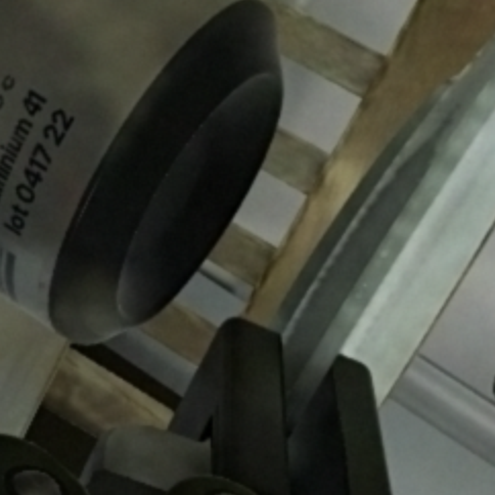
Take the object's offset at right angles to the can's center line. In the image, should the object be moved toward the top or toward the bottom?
Bottom
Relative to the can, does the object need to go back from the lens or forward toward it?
Forward toward the lens, 8.3 mm.
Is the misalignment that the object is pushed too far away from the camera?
Yes
